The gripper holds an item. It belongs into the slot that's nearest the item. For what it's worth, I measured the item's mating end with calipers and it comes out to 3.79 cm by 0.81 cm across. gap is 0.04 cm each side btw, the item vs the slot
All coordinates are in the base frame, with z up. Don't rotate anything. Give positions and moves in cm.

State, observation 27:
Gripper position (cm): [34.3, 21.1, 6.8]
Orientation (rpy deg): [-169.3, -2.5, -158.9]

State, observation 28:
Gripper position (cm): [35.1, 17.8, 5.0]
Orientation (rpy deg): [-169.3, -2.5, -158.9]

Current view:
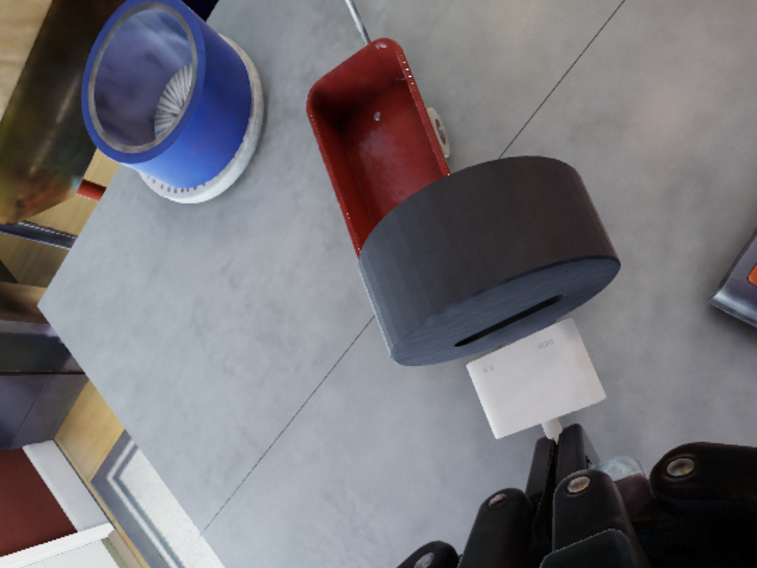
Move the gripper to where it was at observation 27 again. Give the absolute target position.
[34.3, 21.1, 6.8]
